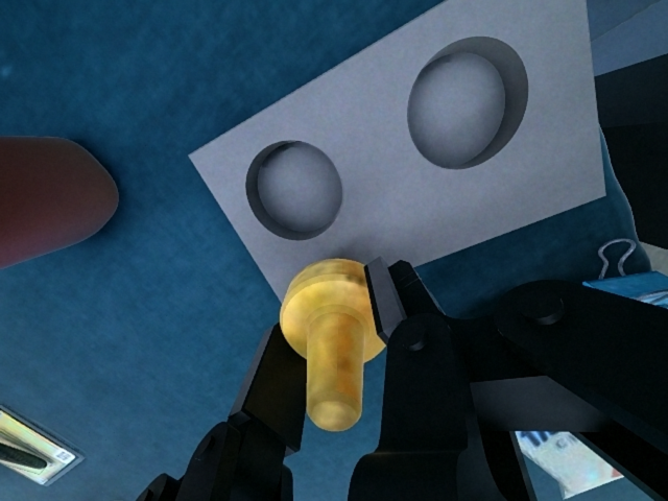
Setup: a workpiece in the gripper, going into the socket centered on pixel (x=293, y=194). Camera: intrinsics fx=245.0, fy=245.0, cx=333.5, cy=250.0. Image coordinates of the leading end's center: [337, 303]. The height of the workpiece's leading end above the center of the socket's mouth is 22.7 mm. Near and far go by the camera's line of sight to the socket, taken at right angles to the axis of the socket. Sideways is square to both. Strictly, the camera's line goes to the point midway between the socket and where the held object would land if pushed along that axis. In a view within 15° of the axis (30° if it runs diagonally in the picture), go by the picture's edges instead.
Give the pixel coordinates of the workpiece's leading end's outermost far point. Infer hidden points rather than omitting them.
[319, 340]

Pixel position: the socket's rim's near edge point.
[310, 144]

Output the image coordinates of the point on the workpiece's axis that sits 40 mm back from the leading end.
[331, 392]

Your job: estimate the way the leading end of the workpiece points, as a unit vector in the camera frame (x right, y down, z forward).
[0.05, -0.37, 0.93]

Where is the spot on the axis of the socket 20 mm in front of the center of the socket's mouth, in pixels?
[281, 202]

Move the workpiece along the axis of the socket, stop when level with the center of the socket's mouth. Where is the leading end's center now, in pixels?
[340, 277]

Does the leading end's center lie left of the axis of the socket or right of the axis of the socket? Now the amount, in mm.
Right, 34.7 mm

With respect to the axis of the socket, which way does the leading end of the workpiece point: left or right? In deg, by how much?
Left, 1.0°

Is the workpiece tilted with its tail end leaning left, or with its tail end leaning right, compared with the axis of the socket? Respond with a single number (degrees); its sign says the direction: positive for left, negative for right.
-1.0

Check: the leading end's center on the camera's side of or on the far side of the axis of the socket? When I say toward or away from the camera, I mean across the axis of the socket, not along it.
Far side
